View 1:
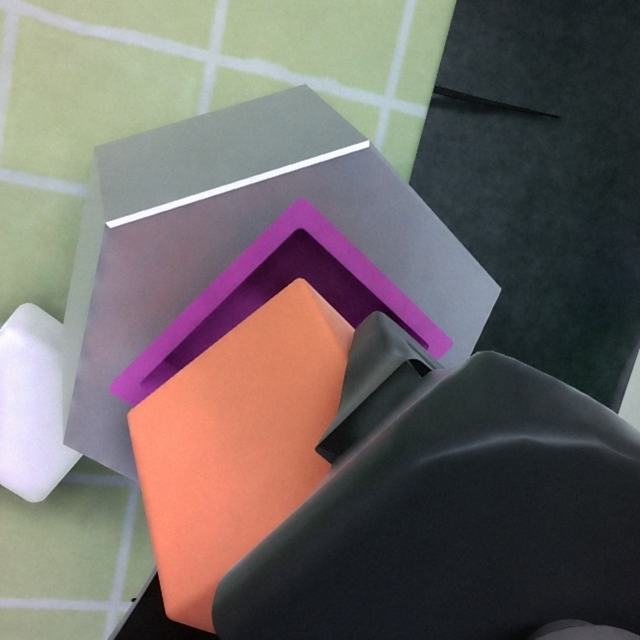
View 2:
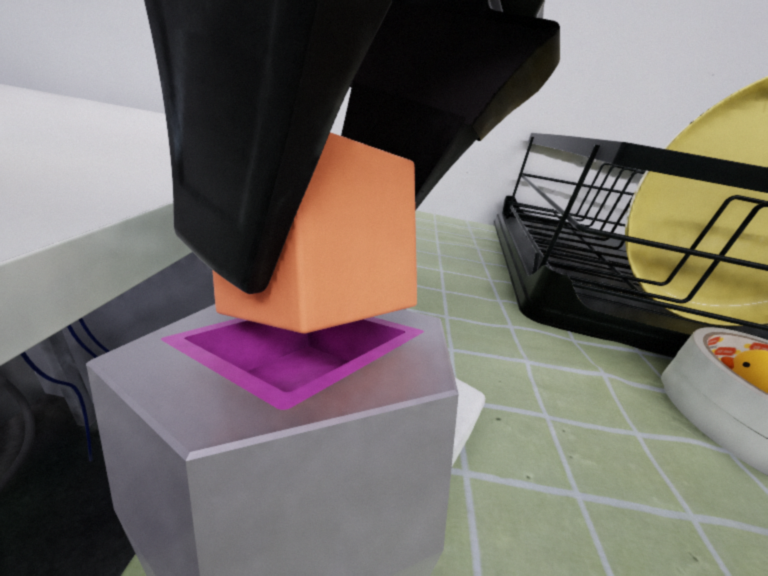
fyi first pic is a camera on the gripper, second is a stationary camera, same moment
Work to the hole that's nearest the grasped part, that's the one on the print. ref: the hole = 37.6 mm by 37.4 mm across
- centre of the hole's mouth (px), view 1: [292, 365]
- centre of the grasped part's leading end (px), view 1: [276, 395]
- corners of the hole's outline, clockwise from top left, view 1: [137, 385], [299, 224], [431, 346], [287, 477]
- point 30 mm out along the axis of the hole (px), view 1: [349, 485]
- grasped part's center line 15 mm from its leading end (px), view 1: [303, 462]
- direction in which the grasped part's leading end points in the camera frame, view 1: [-0.32, -0.61, 0.72]
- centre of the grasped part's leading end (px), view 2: [319, 310]
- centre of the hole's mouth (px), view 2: [301, 334]
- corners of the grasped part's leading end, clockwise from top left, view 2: [214, 314], [328, 297], [419, 306], [303, 336]
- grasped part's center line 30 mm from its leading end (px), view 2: [313, 185]
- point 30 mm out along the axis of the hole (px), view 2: [298, 207]
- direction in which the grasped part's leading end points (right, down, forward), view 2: [0.02, 0.99, 0.11]
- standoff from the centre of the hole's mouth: 5.5 mm
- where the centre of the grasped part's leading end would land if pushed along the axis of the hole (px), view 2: [319, 331]
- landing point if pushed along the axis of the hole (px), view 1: [268, 376]
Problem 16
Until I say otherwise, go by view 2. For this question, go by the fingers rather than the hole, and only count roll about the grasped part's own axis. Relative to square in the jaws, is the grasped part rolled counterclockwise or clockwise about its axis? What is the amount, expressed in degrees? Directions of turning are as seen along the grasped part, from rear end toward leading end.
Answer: clockwise, 10°
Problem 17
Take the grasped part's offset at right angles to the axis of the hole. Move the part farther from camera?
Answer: No
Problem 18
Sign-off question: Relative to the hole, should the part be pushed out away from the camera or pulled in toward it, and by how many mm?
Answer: In toward the camera, 1.5 mm
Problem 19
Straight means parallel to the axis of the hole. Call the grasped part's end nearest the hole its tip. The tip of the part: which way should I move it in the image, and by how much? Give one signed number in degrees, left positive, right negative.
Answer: 2°
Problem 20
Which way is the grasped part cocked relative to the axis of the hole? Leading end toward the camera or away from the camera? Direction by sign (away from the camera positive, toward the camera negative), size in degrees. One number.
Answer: -8
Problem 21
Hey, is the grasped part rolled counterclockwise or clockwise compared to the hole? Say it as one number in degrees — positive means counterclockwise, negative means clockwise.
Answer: -4
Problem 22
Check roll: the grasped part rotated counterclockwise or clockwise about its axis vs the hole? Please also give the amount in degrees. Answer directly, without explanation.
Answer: clockwise, 4°
